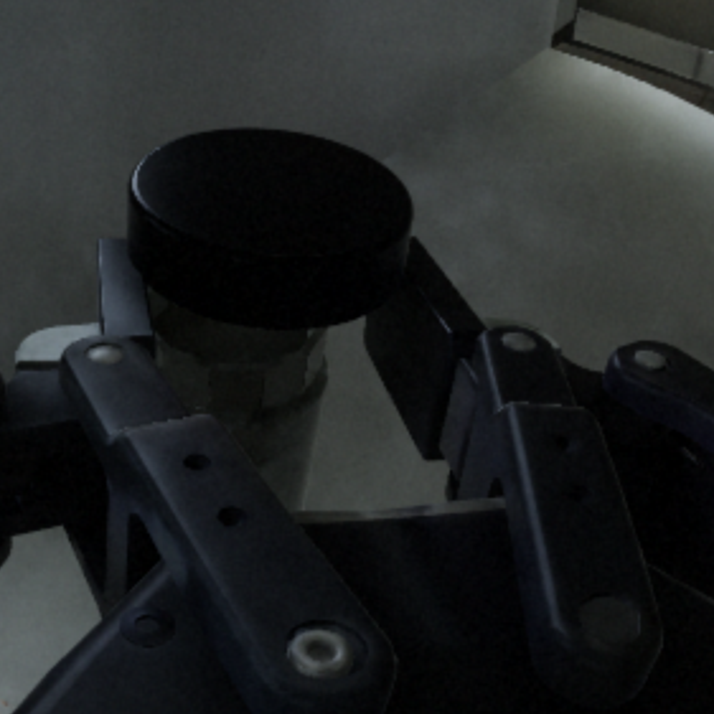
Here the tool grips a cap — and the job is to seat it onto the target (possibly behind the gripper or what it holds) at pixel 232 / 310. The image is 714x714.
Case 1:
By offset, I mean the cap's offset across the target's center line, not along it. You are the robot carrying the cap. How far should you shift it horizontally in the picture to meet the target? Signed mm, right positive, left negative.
-4.9 mm
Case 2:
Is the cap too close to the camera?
Yes.
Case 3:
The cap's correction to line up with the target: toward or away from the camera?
Away
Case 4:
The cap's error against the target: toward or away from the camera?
Toward
